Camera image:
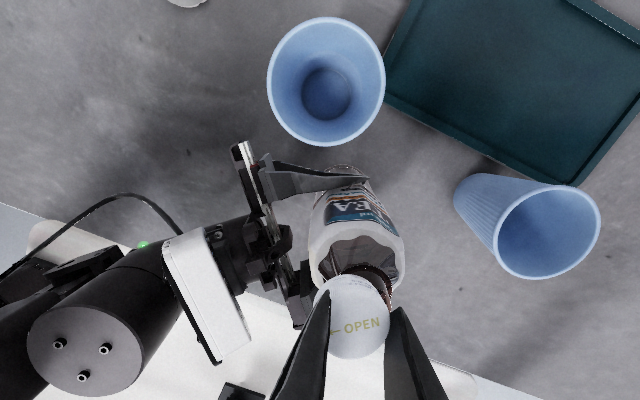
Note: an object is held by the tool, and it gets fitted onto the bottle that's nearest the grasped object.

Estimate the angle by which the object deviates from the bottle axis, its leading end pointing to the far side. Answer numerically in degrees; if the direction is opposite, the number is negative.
+9
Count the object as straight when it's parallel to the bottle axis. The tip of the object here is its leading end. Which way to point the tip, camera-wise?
Toward the camera.
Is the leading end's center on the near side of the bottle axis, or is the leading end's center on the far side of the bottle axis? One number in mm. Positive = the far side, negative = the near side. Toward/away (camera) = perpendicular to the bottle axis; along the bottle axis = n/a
-8.3
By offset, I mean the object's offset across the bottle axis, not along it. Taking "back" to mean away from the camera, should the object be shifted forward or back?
back
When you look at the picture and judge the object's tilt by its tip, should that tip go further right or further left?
The tip should go further right.
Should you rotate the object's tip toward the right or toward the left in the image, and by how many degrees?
Toward the right, 8°
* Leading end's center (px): (346, 306)
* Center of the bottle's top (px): (365, 308)
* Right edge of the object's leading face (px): (379, 299)
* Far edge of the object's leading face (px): (352, 336)
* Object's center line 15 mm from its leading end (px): (353, 326)
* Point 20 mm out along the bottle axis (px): (372, 342)
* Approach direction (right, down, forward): [0.02, -0.31, 0.95]
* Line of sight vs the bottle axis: 40 deg
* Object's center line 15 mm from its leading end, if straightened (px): (349, 332)
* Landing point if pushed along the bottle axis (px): (345, 296)
